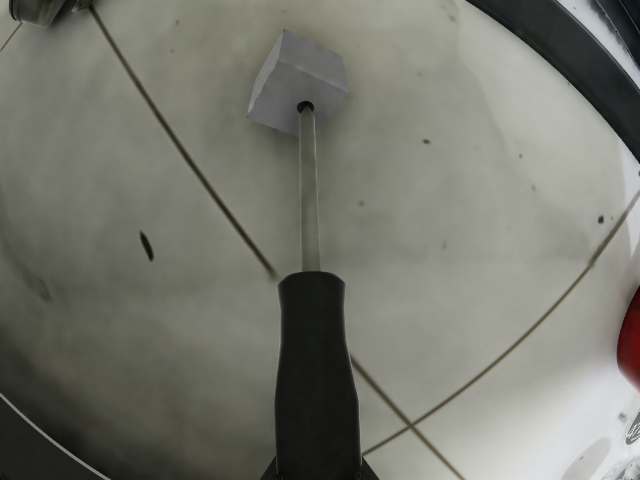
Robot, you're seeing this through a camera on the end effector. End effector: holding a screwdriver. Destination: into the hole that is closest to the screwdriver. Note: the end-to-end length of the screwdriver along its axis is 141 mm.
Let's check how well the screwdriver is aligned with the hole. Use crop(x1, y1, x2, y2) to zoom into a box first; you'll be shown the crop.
crop(250, 80, 350, 180)
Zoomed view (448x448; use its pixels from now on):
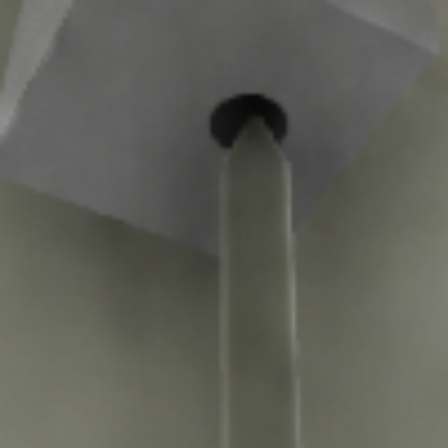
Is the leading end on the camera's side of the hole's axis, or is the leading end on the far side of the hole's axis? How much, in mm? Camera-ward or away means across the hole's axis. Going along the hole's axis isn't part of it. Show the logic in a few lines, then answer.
Leading end at (254, 120), hole at (248, 125)
Gap along the axis ≈ 1.8 mm
Pushed straight in, it lands at (254, 106)
Its miss has a component of 18.4 px towards the camera
Scale that way ≈ 9.82 px/mm
Offset = 18.4 / 9.82 = 1.9 mm
So: 1.9 mm to the camera's side
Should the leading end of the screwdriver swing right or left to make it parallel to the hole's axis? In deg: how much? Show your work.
Leading end at (254, 120)
20 mm back along its center line: (258, 310)
If it were straight, that would be at (251, 296)
The difference has a component of 7.4 px right
At about 14.62 px/mm, that's 7.4 / 14.62 = 0.5 mm
Its tail end leans asin(0.5 / 20) = 1° that way, so its leading end points left
So: 1° right
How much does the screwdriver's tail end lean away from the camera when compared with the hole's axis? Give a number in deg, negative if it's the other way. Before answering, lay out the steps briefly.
If it were straight, the screwdriver would be seen about 37° from end-on
It's seen about 42° from end-on
Its tail end leans 42 - 37 = 5° away from the camera, so its leading end points towards the camera
So: 5
